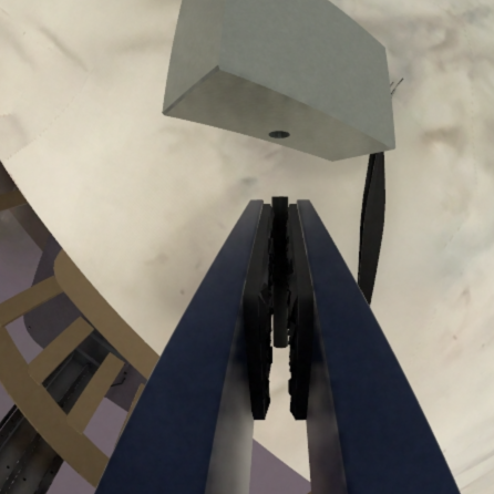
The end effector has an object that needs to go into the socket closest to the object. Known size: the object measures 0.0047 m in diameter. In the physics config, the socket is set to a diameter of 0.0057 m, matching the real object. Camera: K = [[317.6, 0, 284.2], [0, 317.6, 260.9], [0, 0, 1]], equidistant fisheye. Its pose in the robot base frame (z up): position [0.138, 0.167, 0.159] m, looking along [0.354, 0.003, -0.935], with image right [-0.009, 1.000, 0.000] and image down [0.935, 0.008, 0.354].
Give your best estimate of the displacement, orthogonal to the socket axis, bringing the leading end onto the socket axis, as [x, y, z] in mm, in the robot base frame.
[-2.6, -0.3, 7.8]
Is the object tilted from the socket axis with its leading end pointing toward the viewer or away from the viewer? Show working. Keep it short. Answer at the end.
If it were straight, the object would be seen about 80° from end-on
It's seen about 88° from end-on
Its tail end leans 88 - 80 = 8° away from the viewer, so its leading end points toward the viewer
Answer: Toward
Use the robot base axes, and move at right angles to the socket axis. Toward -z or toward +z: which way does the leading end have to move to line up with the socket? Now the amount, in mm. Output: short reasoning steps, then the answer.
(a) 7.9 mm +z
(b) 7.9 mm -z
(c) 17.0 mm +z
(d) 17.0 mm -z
Move to the right ≈ -0.4 mm, along [0.00, 1.00, -0.01]
Move away from the viewer ≈ -8.3 mm, along [0.32, -0.02, -0.95]
z: -0.4 × -0.01 + -8.3 × -0.95 = 7.9 mm
Answer: a
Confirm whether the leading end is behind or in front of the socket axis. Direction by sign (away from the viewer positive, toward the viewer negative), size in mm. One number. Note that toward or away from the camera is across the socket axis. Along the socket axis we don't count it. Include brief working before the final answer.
Leading end at [279, 196], socket at [279, 134]
Gap along the axis ≈ 15.7 mm
Pushed straight in, it lands at [280, 144]
Its miss has a component of 9.8 px away from the viewer
Scale that way ≈ 1.19 px/mm
Offset = 9.8 / 1.19 = 8.2 mm
Answer: 8.2
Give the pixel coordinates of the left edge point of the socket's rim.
[268, 134]
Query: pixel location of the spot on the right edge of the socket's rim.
[290, 134]
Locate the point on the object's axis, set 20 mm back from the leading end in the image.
[280, 265]
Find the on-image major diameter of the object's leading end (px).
17
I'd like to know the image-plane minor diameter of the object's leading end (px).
1
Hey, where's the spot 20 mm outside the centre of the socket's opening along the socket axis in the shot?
[278, 207]
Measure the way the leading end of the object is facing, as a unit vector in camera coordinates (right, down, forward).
[0.00, -0.98, -0.17]
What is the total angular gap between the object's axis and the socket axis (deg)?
8
